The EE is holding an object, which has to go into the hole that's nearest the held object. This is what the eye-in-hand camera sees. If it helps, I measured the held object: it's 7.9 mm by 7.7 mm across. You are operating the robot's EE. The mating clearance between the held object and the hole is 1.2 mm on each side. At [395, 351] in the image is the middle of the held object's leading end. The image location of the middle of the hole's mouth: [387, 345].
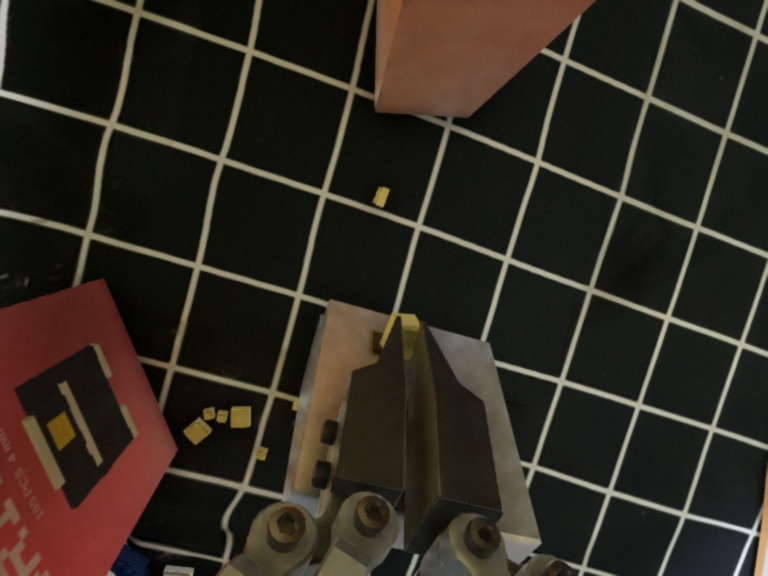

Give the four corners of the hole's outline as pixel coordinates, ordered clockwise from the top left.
[372, 330], [402, 338], [403, 361], [371, 352]
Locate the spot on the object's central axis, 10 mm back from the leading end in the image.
[406, 325]
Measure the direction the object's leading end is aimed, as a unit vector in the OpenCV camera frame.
[-0.32, 0.83, 0.47]
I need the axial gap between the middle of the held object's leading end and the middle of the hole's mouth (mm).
1.5
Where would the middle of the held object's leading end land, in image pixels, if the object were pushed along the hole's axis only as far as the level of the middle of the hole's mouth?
[393, 355]
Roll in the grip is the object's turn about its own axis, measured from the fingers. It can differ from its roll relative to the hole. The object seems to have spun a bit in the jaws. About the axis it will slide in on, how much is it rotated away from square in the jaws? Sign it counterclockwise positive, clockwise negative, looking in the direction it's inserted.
23°
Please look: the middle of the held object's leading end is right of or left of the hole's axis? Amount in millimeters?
2.9 mm right
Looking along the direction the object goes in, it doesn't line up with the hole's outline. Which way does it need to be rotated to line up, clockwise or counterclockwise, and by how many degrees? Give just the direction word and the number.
clockwise 21
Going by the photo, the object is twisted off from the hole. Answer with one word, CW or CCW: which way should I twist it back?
CW
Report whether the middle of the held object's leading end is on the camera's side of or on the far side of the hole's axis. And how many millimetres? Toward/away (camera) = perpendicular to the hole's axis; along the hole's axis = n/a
2.9 mm to the camera's side
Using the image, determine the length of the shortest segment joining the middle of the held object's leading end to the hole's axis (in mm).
4.1
